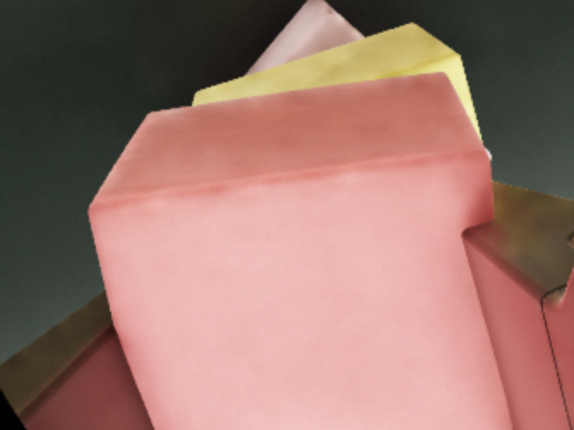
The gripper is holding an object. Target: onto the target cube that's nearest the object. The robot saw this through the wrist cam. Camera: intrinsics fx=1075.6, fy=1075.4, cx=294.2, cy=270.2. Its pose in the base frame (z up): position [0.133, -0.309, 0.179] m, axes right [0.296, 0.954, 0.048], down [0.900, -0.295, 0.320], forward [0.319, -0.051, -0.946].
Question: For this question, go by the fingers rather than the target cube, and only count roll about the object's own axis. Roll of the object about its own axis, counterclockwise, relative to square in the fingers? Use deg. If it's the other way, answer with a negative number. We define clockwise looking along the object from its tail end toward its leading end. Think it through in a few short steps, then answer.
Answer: Across its leading end, its midline runs from [172, 253] to [461, 217]
Square in the fingers, that would run from [178, 274] to [457, 195]
So it's rolled about 9° clockwise
So: -9
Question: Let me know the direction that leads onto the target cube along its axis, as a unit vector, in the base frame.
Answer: [0.00, 0.00, -1.00]
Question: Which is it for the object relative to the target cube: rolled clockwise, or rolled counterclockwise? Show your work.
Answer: Across its leading end, its midline runs from [172, 253] to [461, 217]
Matched to the target cube, that would run from [178, 274] to [457, 195]
So it's rolled about 9° clockwise
So: Clockwise
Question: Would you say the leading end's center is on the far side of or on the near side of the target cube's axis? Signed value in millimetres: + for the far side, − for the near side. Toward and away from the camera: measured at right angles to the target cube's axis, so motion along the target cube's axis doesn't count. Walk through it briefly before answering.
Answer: Leading end at [315, 235], target cube at [360, 227]
Gap along the axis ≈ 3.9 mm
Pushed straight on, it lands at [313, 226]
Its miss has a component of 14.1 px to the near side
Scale that way ≈ 7.66 px/mm
Offset = 14.1 / 7.66 = 1.8 mm
So: -1.8
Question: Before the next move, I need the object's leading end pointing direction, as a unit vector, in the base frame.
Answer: [-0.04, 0.09, -1.00]
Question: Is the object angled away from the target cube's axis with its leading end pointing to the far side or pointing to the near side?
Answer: Near side
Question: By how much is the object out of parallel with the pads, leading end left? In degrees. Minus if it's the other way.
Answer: 0
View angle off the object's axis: 20°
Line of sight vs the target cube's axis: 17°
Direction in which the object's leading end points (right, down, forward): [0.02, -0.38, 0.93]
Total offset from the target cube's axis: 5.9 mm
